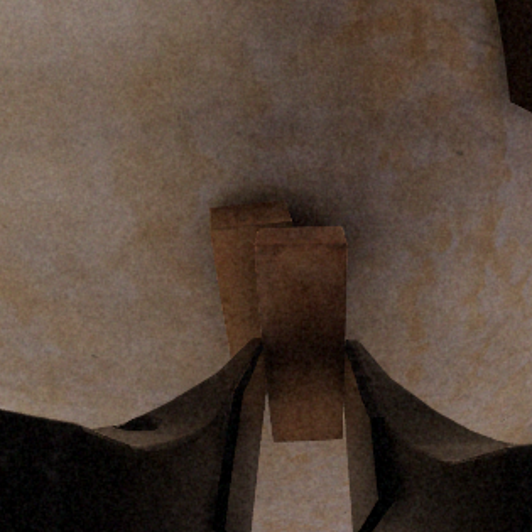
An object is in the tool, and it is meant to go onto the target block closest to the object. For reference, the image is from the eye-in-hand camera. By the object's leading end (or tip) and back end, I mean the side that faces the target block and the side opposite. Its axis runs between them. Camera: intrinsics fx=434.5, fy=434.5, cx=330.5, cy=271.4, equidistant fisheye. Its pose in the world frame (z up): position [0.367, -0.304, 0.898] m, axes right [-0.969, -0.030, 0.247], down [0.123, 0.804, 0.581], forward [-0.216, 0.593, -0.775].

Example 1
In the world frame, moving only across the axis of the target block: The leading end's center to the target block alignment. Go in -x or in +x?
+x
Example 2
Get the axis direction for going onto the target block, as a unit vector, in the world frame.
[0.00, 0.00, -1.00]
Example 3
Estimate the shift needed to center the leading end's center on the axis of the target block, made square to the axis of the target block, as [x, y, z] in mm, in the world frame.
[13.5, 0.3, 0.0]
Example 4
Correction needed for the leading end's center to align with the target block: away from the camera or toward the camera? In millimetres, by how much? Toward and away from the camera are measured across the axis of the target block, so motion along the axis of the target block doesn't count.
toward, 1 mm
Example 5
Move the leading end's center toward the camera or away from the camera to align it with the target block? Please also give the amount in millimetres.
toward, 1 mm
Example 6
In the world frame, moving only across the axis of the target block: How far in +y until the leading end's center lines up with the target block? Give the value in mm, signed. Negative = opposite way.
0
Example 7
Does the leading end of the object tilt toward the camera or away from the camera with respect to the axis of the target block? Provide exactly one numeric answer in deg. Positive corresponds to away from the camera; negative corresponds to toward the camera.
13
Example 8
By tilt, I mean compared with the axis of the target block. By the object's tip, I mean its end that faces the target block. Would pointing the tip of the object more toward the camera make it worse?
No
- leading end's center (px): (303, 333)
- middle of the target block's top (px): (259, 319)
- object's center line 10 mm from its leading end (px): (304, 350)
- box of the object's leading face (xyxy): [257, 225, 342, 415]
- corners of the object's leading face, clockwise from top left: (257, 227), (342, 225), (339, 412), (273, 415)
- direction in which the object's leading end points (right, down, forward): [-0.08, -0.42, 0.90]
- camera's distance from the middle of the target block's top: 15.4 cm
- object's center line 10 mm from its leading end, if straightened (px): (309, 354)
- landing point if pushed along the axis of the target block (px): (297, 313)
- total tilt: 15°
